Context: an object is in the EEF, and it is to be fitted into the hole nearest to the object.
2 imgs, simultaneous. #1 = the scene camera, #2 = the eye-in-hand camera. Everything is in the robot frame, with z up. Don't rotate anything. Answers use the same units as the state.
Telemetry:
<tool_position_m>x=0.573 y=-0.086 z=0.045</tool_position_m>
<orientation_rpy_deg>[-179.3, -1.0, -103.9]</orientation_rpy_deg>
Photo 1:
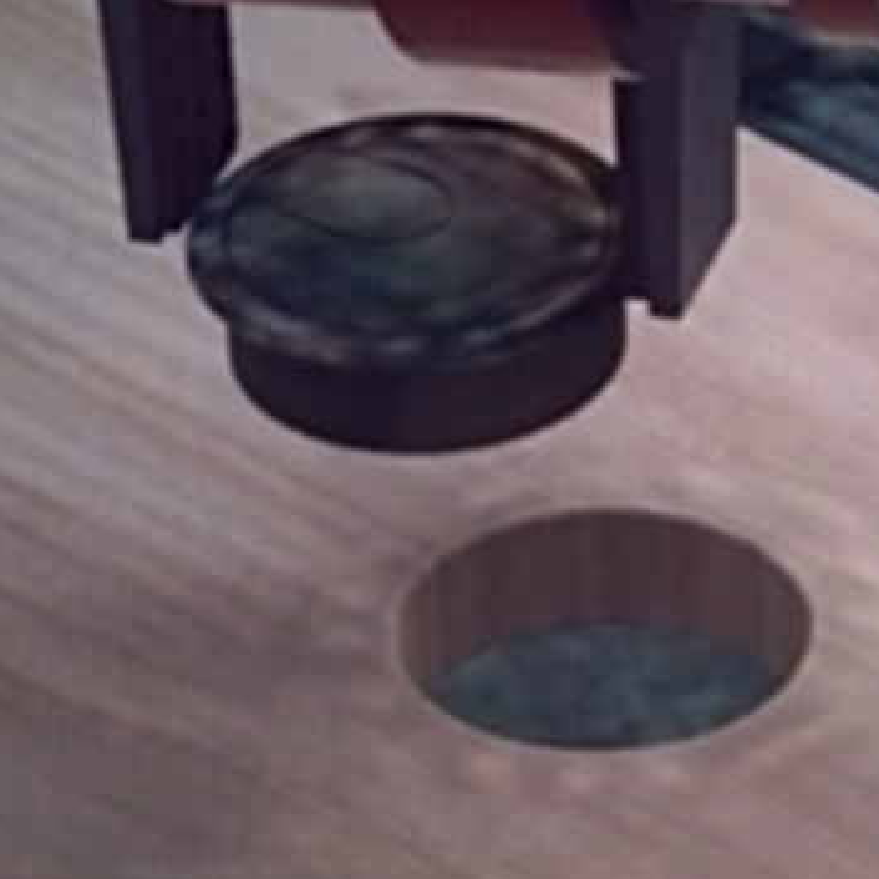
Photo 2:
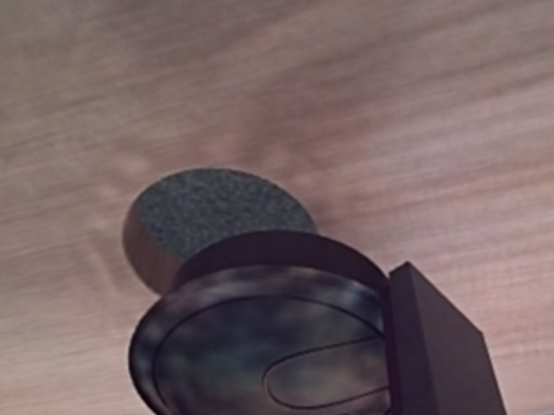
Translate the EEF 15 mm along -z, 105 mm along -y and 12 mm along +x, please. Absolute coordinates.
x=0.585 y=-0.191 z=0.030
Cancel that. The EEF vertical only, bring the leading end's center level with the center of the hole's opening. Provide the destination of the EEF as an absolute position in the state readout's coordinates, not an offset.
x=0.573 y=-0.086 z=0.013
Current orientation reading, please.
[-179.3, -1.0, -103.9]
